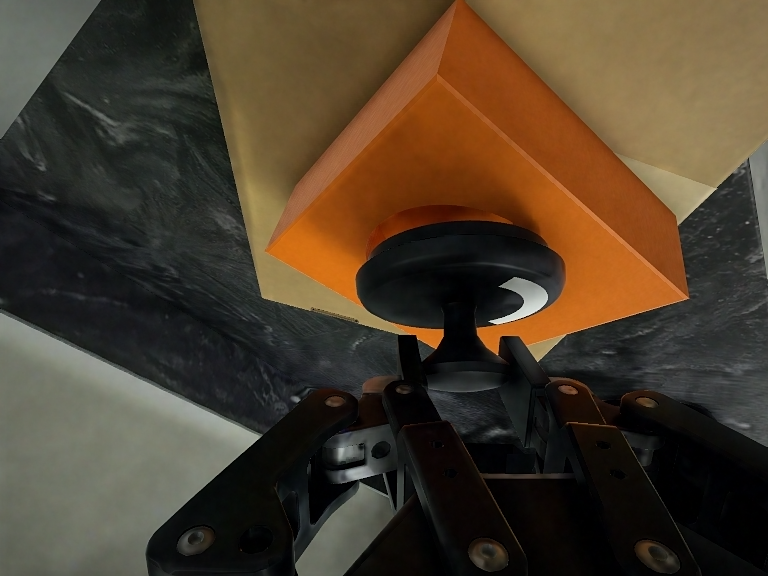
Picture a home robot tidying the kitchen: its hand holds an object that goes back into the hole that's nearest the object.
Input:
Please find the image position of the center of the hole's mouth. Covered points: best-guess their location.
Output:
(453, 269)
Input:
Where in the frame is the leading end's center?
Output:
(456, 264)
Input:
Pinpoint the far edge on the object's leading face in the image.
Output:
(446, 294)
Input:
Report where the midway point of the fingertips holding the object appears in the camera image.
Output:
(456, 360)
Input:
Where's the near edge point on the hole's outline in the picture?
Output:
(464, 206)
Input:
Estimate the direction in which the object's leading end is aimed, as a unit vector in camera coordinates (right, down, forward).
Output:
[0.00, -0.93, 0.36]
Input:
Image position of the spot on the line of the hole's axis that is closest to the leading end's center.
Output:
(449, 289)
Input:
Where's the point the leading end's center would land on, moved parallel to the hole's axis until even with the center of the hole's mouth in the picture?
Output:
(459, 242)
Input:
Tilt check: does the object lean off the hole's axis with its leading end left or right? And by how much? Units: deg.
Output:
Left, 12°
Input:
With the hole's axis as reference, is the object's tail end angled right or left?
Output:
Right
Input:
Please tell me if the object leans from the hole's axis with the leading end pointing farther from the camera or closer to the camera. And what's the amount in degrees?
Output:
Closer, 13°
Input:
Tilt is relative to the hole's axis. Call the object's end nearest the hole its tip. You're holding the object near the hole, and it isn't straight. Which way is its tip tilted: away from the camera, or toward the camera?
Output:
toward
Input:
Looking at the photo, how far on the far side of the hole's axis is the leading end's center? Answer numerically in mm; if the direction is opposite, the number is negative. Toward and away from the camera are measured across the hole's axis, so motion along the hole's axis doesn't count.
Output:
-18
